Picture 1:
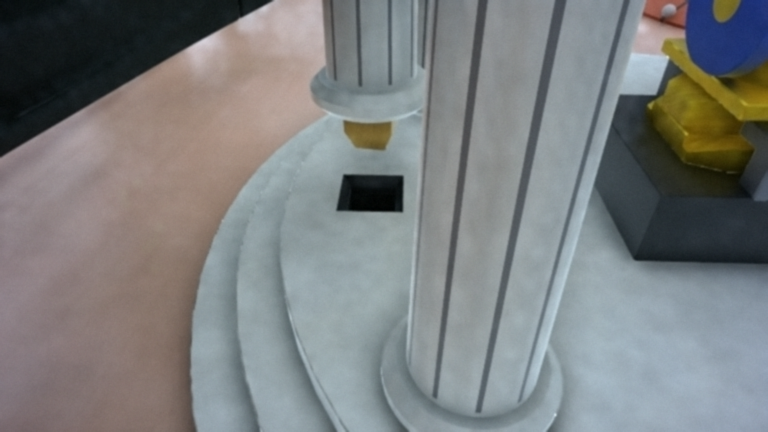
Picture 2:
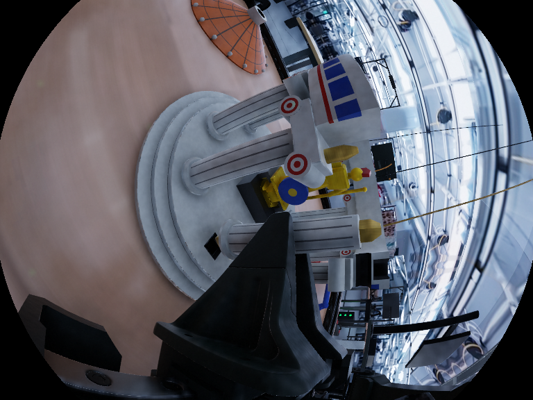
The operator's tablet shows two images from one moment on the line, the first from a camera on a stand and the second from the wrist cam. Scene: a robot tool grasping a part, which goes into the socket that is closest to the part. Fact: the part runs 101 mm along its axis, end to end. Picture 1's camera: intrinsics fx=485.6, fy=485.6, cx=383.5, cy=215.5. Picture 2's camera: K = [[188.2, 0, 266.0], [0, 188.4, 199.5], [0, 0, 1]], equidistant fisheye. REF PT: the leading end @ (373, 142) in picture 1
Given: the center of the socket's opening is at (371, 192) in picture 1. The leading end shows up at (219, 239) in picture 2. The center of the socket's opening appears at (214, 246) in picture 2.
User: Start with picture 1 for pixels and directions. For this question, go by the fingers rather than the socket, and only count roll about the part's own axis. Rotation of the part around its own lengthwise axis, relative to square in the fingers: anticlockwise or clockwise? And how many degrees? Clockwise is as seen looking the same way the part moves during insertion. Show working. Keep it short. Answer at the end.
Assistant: Across its leading end, its midline runs from (356, 141) to (390, 144)
Square in the fingers, that would run from (356, 145) to (389, 139)
So it's rolled about 29° clockwise
Final answer: clockwise, 29°
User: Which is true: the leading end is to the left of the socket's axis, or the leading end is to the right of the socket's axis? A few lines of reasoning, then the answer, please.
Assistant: Leading end at (373, 142), socket at (371, 192)
Gap along the axis ≈ 9.8 mm
Pushed straight in, it lands at (373, 177)
Its miss has a component of 2.7 px to the right
Scale that way ≈ 4.08 px/mm
Offset = 2.7 / 4.08 = 0.7 mm
Final answer: right
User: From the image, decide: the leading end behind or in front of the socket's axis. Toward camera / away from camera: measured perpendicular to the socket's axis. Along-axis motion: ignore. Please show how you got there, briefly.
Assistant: Picture 1: leading end at (373, 142), socket at (371, 192)
Picture 2: leading end at (219, 239), socket at (214, 246)
Let g be the gap along the axis, d the offset away from picture 1's camera, and s the offset to the right in picture 1
s ≈ 0.7 mm
In picture 1 it looks 11.7 mm out along the axis: 0.82 g + 0.58 d = 11.7
In picture 2 it looks 3.3 mm out along the axis: 0.67 g - 0.56 d + 0.48 s = 3.3
Solving: g = 9.8 mm, d = 6.4 mm
Final answer: behind
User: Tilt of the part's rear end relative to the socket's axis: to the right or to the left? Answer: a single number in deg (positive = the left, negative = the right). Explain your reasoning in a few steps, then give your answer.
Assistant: Leading end at (373, 142)
20 mm back along its center line: (371, 59)
If it were straight, that would be at (371, 59)
The difference has a component of 0.1 px to the right
At about 4.71 px/mm, that's 0.1 / 4.71 = 0.0 mm
Its rear end leans asin(0.0 / 20) = 0° that way
Final answer: 0
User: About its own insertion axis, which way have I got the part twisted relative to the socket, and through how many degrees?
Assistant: Clockwise, through 9 degrees.
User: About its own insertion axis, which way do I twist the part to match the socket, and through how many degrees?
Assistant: Counterclockwise, through 9 degrees.
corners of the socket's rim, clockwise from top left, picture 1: (344, 175), (401, 176), (401, 211), (338, 209)
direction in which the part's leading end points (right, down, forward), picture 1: [0.01, 0.79, 0.61]
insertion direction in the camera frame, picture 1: [0.01, 0.79, 0.62]
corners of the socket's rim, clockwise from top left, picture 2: (215, 232), (224, 246), (214, 259), (204, 245)
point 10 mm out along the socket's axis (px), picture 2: (224, 246)
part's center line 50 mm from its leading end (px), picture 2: (283, 237)
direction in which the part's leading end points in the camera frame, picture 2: [-0.84, 0.14, 0.52]
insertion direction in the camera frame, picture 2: [-0.85, 0.14, 0.51]
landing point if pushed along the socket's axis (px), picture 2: (210, 239)
